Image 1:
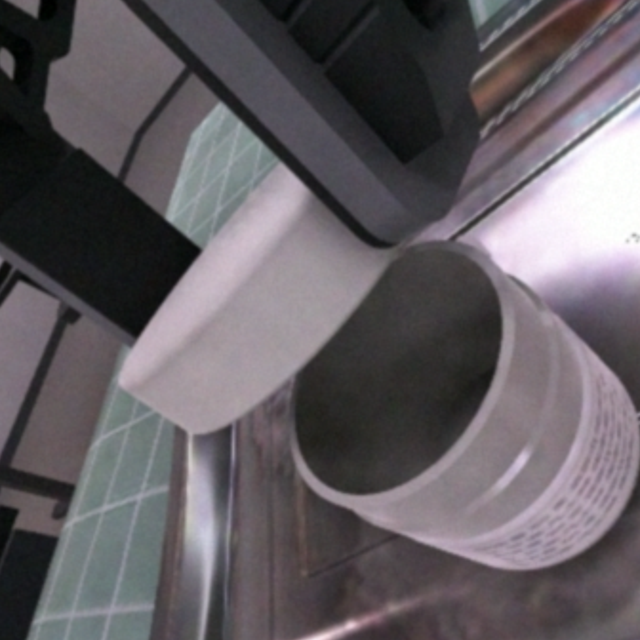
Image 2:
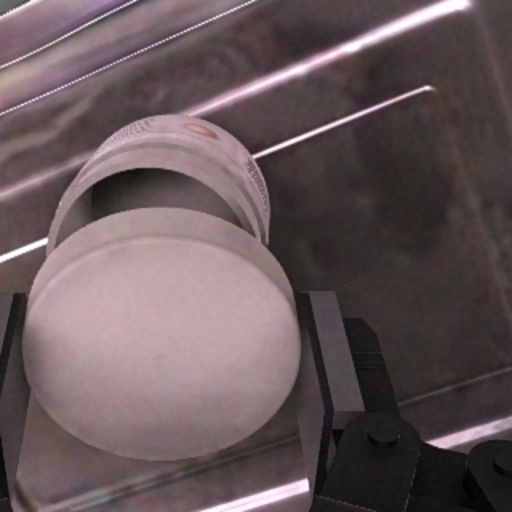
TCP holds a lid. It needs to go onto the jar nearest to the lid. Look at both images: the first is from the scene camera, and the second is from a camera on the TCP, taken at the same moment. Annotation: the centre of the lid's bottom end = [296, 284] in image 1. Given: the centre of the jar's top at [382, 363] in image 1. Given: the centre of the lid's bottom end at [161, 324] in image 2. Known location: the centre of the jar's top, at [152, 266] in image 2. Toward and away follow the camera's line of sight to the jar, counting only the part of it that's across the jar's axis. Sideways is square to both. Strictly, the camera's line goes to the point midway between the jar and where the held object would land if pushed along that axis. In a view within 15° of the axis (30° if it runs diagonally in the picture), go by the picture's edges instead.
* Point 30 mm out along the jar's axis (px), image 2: [131, 318]
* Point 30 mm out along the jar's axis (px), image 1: [228, 265]
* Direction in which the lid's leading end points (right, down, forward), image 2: [-0.01, -0.60, 0.80]
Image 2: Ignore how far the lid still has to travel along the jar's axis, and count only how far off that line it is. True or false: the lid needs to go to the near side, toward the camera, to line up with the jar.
True
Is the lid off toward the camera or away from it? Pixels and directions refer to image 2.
away
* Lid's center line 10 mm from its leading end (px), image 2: [161, 355]
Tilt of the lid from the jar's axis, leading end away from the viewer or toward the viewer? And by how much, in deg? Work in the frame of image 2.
Toward, 11°
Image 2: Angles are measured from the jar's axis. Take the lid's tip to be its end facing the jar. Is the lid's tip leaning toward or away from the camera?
It's leaning toward the camera.
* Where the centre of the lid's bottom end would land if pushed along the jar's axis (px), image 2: [171, 294]
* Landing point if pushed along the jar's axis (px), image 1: [370, 334]
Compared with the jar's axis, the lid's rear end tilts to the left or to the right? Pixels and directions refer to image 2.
Right
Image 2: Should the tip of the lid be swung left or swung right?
It should be swung right.
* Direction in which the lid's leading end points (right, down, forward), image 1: [0.70, 0.59, 0.40]
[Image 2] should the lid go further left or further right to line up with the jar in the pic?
further left
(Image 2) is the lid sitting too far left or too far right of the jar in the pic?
too far right
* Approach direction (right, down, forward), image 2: [0.10, -0.40, 0.91]
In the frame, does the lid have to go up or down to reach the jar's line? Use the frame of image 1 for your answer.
It has to go down in the frame.
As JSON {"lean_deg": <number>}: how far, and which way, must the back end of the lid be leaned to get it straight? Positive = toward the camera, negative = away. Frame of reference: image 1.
{"lean_deg": 13}
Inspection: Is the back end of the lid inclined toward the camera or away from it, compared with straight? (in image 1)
The back end is inclined 13° away from the camera.
